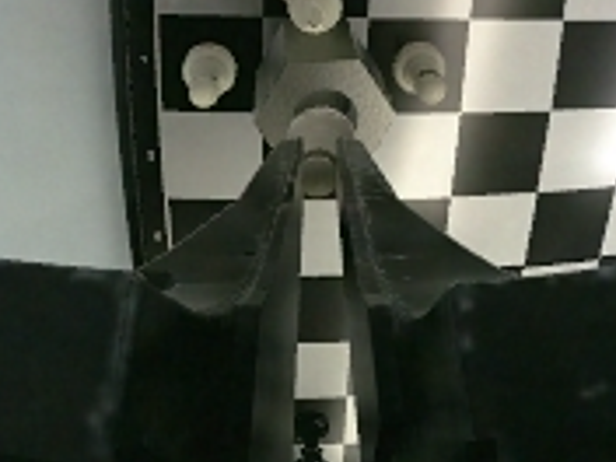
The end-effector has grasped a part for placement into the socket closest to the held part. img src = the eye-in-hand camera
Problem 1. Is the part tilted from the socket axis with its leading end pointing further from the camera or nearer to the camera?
further
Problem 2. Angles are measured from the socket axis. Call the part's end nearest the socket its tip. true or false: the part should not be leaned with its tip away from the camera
true
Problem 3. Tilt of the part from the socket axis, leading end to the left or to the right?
right
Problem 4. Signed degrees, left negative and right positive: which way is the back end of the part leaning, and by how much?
-6°
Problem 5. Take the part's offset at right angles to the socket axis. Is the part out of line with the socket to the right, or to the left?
left
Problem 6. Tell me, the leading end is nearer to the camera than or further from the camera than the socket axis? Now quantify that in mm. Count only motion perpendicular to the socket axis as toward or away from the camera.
nearer, 3.6 mm
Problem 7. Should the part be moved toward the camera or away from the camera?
away from the camera
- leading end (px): (322, 139)
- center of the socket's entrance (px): (325, 119)
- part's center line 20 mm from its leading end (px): (317, 176)
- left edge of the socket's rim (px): (292, 124)
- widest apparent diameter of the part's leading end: 70 px
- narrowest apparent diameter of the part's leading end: 63 px
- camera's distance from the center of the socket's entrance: 17.9 cm
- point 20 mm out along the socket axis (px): (331, 155)
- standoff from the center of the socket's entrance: 18.1 mm
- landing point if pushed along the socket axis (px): (317, 107)
